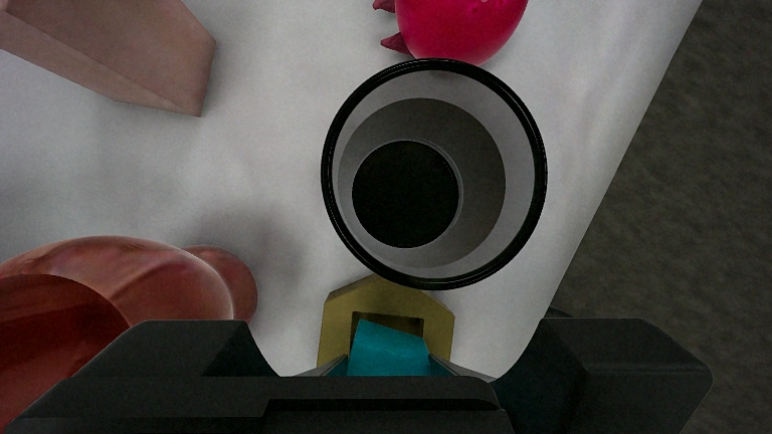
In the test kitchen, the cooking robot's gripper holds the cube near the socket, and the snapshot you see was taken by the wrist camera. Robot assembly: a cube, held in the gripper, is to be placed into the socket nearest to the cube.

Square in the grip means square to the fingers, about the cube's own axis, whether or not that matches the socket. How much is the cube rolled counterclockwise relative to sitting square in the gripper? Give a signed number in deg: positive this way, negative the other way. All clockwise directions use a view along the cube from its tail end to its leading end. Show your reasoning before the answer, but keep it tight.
Across its leading end, its midline runs from [350, 347] to [417, 368]
Square in the fingers, that would run from [348, 358] to [419, 357]
So it's rolled about 18° clockwise
Final answer: -18
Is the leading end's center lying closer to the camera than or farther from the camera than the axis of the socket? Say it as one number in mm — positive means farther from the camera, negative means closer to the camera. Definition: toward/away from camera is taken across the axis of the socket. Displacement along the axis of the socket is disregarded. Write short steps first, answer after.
Leading end at [384, 358], socket at [386, 348]
Gap along the axis ≈ 3.4 mm
Pushed straight in, it lands at [383, 355]
Its miss has a component of 6.9 px farther from the camera
Scale that way ≈ 1.51 px/mm
Offset = 6.9 / 1.51 = 4.6 mm
Final answer: 4.6
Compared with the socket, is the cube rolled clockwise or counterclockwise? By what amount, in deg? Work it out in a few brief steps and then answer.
Across its leading end, its midline runs from [350, 347] to [417, 368]
Matched to the socket, that would run from [348, 354] to [418, 361]
So it's rolled about 11° clockwise
Final answer: 11 degrees clockwise
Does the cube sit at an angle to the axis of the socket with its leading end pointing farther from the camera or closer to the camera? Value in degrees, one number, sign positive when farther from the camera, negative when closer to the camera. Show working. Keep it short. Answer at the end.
Leading end at [384, 358]
20 mm back along its center line: [385, 374]
If it were straight, that would be at [385, 376]
The difference has a component of 2.6 px closer to the camera
At about 1.74 px/mm, that's 2.6 / 1.74 = 1.5 mm
Its tail end leans asin(1.5 / 20) = 4° that way, so its leading end points farther from the camera
Final answer: 4
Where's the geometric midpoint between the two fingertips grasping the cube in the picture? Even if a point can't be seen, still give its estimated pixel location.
[386, 360]
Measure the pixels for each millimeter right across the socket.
1.5
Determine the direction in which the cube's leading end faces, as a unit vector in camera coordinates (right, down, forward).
[-0.04, 0.08, 1.00]
